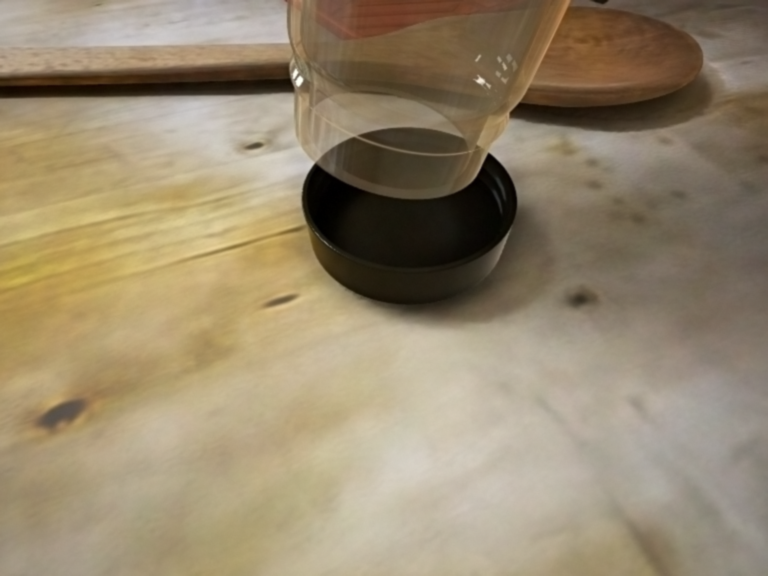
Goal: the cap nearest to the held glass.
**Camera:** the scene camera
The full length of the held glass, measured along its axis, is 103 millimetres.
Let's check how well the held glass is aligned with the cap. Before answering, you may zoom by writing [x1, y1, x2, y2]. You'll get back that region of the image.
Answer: [200, 0, 670, 470]
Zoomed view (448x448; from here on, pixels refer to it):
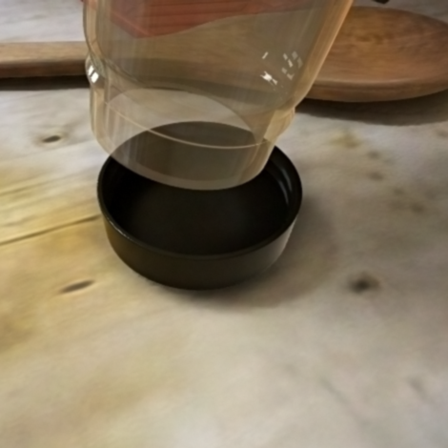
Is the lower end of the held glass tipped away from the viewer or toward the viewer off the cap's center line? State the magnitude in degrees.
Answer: toward, 2°
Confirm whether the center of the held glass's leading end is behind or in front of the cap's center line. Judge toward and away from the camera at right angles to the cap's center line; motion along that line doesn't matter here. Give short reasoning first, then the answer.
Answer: Lower end at (182, 129), cap at (198, 179)
Gap along the axis ≈ 6.1 mm
Pushed straight in, it lands at (181, 150)
Its miss has a component of 29.0 px away from the viewer
Scale that way ≈ 2.56 px/mm
Offset = 29.0 / 2.56 = 11.3 mm
Answer: behind
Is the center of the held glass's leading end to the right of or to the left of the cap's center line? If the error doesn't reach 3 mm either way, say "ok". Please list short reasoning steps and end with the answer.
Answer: Lower end at (182, 129), cap at (198, 179)
Gap along the axis ≈ 6.1 mm
Pushed straight in, it lands at (181, 150)
Its miss has a component of 17.9 px to the left
Scale that way ≈ 3.98 px/mm
Offset = 17.9 / 3.98 = 4.5 mm
Answer: left
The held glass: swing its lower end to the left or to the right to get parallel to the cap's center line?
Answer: right
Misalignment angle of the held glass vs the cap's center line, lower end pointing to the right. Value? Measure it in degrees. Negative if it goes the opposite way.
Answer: -12
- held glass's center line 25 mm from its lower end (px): (209, 14)
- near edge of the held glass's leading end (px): (179, 187)
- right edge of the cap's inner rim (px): (297, 181)
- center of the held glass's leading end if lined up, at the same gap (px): (200, 158)
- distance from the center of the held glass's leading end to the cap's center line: 12.2 mm
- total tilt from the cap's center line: 12°
